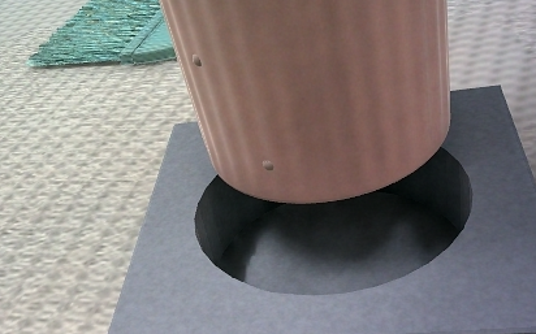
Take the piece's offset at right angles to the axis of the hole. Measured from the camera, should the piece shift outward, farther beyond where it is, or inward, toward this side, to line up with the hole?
Inward

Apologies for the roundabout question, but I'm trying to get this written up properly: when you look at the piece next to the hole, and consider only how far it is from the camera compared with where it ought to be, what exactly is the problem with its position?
It's too far from the camera

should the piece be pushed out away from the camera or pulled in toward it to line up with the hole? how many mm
pulled in toward the camera, 32.4 mm

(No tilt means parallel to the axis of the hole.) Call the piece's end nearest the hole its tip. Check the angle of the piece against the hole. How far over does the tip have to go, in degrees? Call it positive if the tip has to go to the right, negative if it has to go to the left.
-1.6°

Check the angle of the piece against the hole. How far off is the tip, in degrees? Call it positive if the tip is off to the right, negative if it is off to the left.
+1.6°
